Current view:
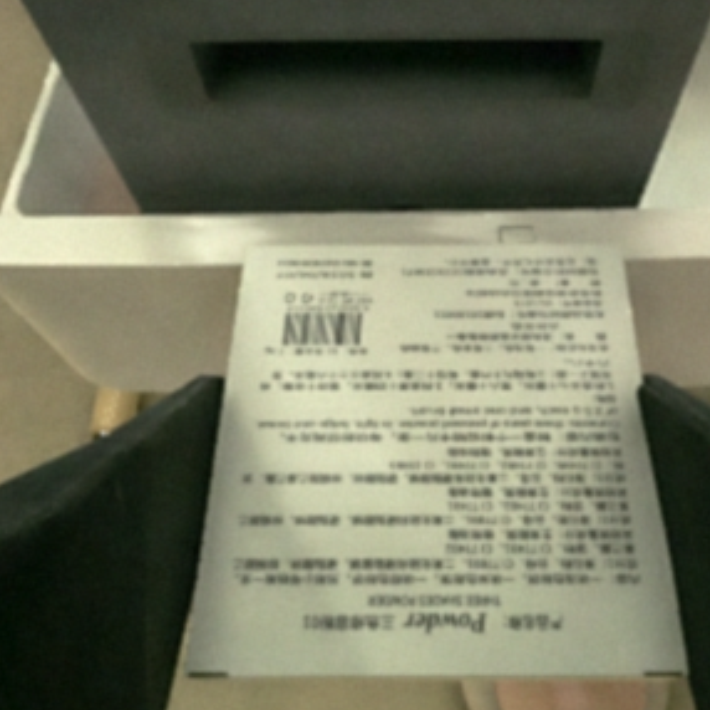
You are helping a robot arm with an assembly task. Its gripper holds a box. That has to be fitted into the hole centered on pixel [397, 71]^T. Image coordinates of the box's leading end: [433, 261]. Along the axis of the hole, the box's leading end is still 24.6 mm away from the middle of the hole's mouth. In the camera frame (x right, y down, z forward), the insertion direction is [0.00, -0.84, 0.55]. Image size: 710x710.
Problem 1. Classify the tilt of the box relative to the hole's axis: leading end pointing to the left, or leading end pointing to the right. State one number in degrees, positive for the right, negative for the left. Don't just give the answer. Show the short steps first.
Leading end at [433, 261]
50 mm back along its center line: [434, 503]
If it were straight, that would be at [434, 502]
The difference has a component of 0.5 px to the right
At about 5.6 px/mm, that's 0.5 / 5.6 = 0.1 mm
Its tail end leans asin(0.1 / 50) = 0° that way
Answer: 0

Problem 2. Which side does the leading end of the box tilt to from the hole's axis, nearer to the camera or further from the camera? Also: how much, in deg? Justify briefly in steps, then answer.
Leading end at [433, 261]
50 mm back along its center line: [434, 503]
If it were straight, that would be at [434, 502]
The difference has a component of 1.4 px further from the camera
At about 1.43 px/mm, that's 1.4 / 1.43 = 1.0 mm
Its tail end leans asin(1.0 / 50) = 1° that way, so its leading end points nearer to the camera
Answer: 1 degree nearer

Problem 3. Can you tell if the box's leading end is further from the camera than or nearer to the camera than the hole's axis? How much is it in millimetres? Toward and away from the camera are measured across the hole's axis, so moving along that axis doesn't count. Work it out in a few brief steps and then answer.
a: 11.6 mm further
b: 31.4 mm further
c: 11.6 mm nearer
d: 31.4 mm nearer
Leading end at [433, 261], hole at [397, 71]
Gap along the axis ≈ 24.6 mm
Pushed straight in, it lands at [432, 170]
Its miss has a component of 98.4 px further from the camera
Scale that way ≈ 3.13 px/mm
Offset = 98.4 / 3.13 = 31.4 mm
Answer: b
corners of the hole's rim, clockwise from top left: [187, 41], [604, 38], [589, 98], [208, 100]
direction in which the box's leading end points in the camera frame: [0.00, -0.85, 0.53]
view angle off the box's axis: 60 degrees
